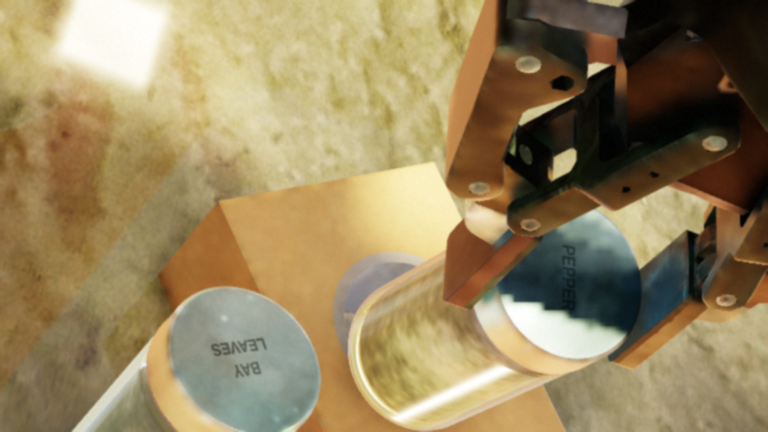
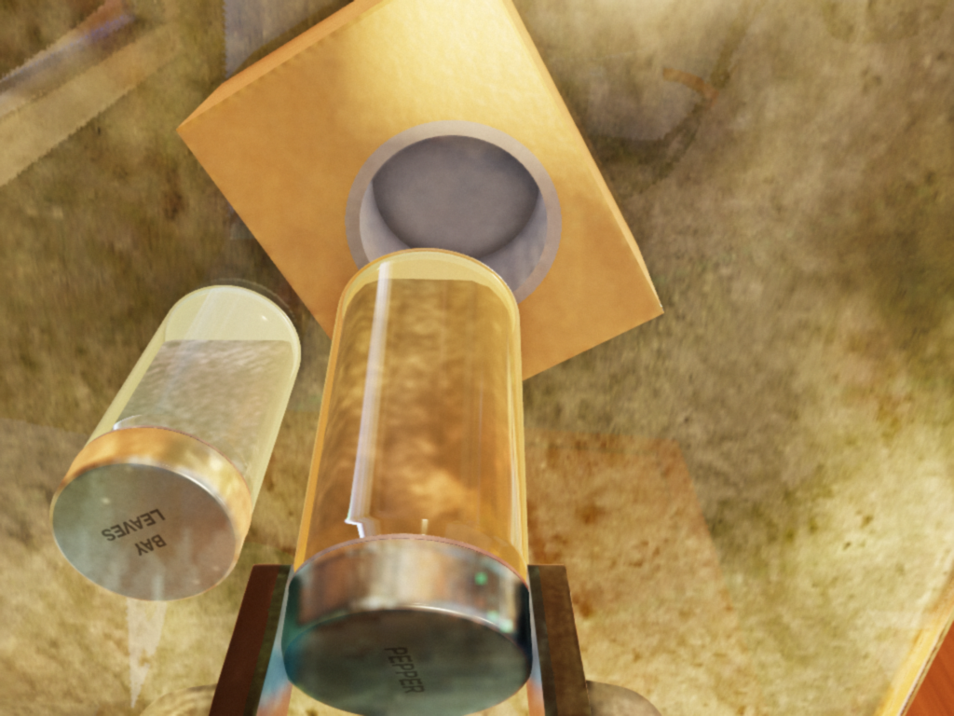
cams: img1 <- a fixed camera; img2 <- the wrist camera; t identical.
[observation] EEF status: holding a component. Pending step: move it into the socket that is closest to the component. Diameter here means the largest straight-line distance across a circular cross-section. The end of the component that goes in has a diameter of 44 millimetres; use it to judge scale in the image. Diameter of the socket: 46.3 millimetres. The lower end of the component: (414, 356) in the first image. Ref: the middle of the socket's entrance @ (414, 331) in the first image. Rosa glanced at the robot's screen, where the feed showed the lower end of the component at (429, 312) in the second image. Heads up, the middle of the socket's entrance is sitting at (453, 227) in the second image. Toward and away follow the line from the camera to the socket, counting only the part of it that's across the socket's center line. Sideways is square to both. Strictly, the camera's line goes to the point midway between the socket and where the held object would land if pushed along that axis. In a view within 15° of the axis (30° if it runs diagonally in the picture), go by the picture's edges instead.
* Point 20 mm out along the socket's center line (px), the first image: (446, 299)
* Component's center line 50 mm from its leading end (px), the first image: (494, 316)
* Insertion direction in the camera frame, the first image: [-0.46, 0.50, 0.74]
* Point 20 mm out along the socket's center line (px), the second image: (451, 261)
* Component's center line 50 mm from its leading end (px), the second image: (418, 477)
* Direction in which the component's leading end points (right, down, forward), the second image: [0.01, -0.71, 0.70]
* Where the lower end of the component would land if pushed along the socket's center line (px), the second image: (431, 291)
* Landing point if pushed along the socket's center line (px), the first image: (394, 376)
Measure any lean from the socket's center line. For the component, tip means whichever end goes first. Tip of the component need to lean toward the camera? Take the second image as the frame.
No
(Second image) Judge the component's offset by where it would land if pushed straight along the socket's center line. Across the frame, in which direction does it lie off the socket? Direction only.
left
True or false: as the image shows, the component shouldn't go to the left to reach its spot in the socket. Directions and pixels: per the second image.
True
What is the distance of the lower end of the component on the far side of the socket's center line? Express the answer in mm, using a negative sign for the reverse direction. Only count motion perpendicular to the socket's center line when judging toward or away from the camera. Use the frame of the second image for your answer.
18
